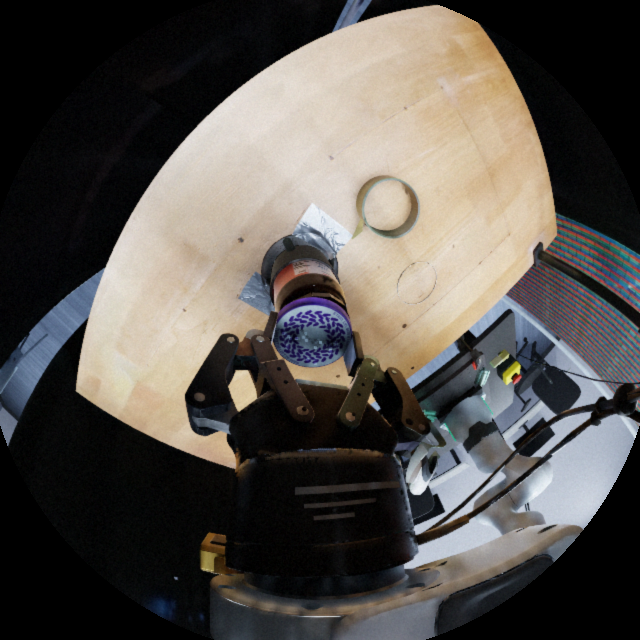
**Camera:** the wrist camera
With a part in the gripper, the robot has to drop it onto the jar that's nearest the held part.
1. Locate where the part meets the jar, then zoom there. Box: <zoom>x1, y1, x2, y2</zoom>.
<zoom>260, 270, 410, 420</zoom>
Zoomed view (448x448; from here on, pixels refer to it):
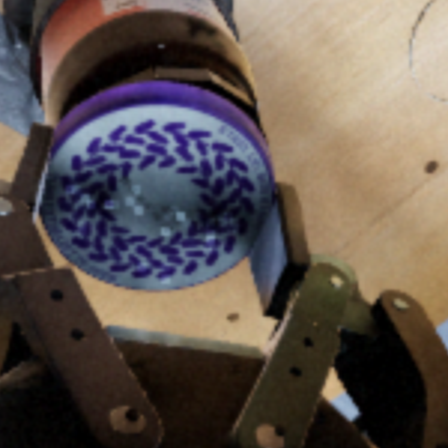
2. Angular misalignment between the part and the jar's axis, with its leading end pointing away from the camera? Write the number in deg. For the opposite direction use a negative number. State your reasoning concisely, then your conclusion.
Leading end at [155, 186]
10 mm back along its center line: [156, 208]
If it were straight, that would be at [161, 208]
The difference has a component of 1.3 px toward the camera
At about 2.88 px/mm, that's 1.3 / 2.88 = 0.5 mm
Its tail end leans asin(0.5 / 10) = 3° that way, so its leading end points away from the camera
Answer: 3
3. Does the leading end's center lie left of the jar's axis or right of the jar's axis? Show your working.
Leading end at [155, 186], jar at [170, 168]
Gap along the axis ≈ 8.0 mm
Pushed straight on, it lands at [151, 170]
Its miss has a component of 18.9 px left
Scale that way ≈ 3.45 px/mm
Offset = 18.9 / 3.45 = 5.5 mm
Answer: Left
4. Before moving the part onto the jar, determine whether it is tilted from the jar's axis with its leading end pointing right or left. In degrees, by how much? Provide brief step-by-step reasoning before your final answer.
Leading end at [155, 186]
10 mm back along its center line: [156, 208]
If it were straight, that would be at [161, 208]
The difference has a component of 5.0 px left
At about 3.72 px/mm, that's 5.0 / 3.72 = 1.3 mm
Its tail end leans asin(1.3 / 10) = 7° that way, so its leading end points right
Answer: Right, 7°
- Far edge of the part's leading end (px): [181, 271]
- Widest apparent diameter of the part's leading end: 237 px
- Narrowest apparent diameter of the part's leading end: 193 px
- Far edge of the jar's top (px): [191, 242]
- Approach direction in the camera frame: [-0.19, -0.54, 0.82]
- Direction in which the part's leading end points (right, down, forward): [-0.05, -0.54, 0.84]
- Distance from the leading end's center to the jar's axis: 5.6 mm
